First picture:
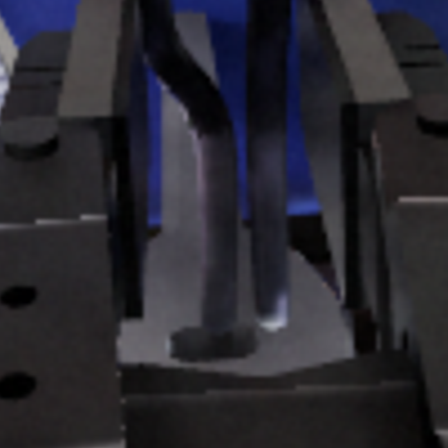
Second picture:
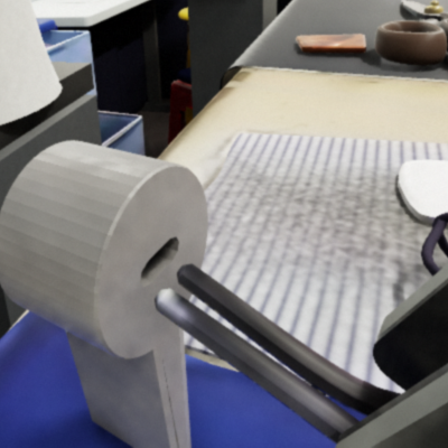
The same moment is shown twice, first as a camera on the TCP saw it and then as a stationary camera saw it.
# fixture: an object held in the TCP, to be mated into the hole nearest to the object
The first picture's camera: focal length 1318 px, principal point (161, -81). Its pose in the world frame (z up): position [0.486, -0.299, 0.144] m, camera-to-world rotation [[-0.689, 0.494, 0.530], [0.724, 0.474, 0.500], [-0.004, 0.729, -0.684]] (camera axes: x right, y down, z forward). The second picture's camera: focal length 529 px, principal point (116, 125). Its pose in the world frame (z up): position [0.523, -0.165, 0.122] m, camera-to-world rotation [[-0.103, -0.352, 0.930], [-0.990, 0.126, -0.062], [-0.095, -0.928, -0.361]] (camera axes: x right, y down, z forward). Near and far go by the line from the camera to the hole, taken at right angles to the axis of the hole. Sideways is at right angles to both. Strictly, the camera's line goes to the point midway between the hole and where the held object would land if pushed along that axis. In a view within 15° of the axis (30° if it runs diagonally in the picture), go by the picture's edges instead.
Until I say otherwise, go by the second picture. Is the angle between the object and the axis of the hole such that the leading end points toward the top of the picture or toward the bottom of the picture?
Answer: Up
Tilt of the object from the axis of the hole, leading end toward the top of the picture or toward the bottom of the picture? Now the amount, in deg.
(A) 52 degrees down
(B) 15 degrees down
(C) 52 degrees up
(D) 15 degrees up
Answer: D
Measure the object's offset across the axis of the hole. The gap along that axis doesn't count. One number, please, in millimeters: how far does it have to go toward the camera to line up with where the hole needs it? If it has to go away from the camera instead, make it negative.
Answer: -3.2 mm
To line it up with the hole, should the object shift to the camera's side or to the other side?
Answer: the other side
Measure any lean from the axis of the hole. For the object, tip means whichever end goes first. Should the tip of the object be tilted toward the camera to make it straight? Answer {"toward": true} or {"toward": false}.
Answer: {"toward": false}
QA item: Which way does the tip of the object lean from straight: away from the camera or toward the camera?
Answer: The tip leans 14° toward the camera.
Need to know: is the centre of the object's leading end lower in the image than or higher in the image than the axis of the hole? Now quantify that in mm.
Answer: 2.9 mm lower
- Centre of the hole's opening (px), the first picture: (213, 342)
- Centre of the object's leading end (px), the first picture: (245, 327)
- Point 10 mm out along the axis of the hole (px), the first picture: (212, 308)
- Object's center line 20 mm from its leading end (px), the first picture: (245, 209)
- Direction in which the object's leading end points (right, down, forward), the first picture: [0.03, 0.90, 0.45]
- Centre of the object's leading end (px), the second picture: (168, 281)
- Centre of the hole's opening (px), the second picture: (160, 261)
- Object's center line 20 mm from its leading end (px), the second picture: (268, 356)
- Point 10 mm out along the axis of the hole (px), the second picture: (207, 278)
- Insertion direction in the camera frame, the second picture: [-0.78, -0.15, 0.60]
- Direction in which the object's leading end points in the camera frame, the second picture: [-0.76, -0.47, 0.45]
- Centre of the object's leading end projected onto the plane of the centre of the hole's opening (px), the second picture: (147, 272)
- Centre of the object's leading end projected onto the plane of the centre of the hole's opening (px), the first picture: (244, 343)
